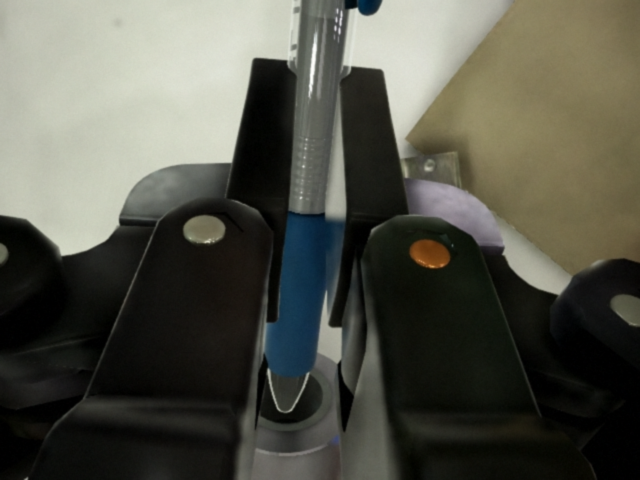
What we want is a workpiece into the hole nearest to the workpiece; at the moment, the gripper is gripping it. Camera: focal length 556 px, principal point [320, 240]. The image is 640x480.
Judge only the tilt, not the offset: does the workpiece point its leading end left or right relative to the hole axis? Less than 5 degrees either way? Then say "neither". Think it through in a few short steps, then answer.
Leading end at [284, 406]
50 mm back along its center line: [304, 222]
If it were straight, that would be at [289, 216]
The difference has a component of 15.1 px right
At about 5.48 px/mm, that's 15.1 / 5.48 = 2.8 mm
Its tail end leans asin(2.8 / 50) = 3° that way, so its leading end points left
Answer: neither
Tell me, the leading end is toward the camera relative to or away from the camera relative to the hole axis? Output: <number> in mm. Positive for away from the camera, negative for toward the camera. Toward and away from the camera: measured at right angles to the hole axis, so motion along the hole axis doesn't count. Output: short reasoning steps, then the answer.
Leading end at [284, 406], hole at [286, 394]
Gap along the axis ≈ 0.4 mm
Pushed straight in, it lands at [284, 407]
Its miss has a component of 13.1 px toward the camera
Scale that way ≈ 3.29 px/mm
Offset = 13.1 / 3.29 = 4.0 mm
Answer: -4.0
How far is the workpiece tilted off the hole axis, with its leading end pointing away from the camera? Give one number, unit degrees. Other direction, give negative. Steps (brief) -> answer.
Leading end at [284, 406]
50 mm back along its center line: [304, 222]
If it were straight, that would be at [289, 216]
The difference has a component of 4.2 px toward the camera
At about 2.7 px/mm, that's 4.2 / 2.7 = 1.6 mm
Its tail end leans asin(1.6 / 50) = 2° that way, so its leading end points away from the camera
Answer: 2
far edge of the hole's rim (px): [287, 367]
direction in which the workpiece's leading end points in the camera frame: [-0.11, 0.83, 0.55]
